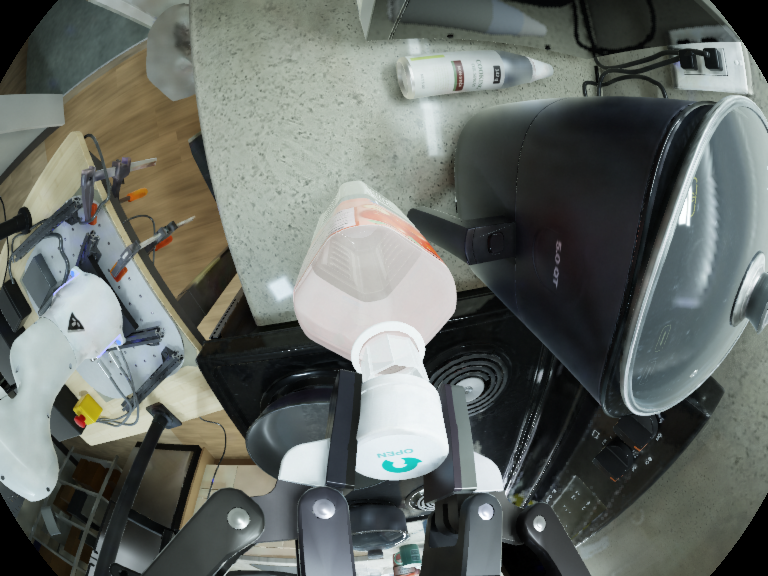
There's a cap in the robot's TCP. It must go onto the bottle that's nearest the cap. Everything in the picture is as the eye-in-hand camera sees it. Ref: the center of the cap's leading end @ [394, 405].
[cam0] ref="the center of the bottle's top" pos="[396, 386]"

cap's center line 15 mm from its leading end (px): [398, 442]
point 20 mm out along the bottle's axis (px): [406, 427]
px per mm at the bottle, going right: 2.6
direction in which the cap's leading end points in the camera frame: [-0.05, -0.45, 0.89]
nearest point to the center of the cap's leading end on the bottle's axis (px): [402, 412]
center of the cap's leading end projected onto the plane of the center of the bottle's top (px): [388, 379]
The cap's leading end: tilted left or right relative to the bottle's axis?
right
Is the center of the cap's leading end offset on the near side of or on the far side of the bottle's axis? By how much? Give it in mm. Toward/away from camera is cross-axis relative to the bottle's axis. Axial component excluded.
near side, 4.6 mm
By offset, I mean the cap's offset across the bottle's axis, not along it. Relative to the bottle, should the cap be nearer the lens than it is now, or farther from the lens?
Farther
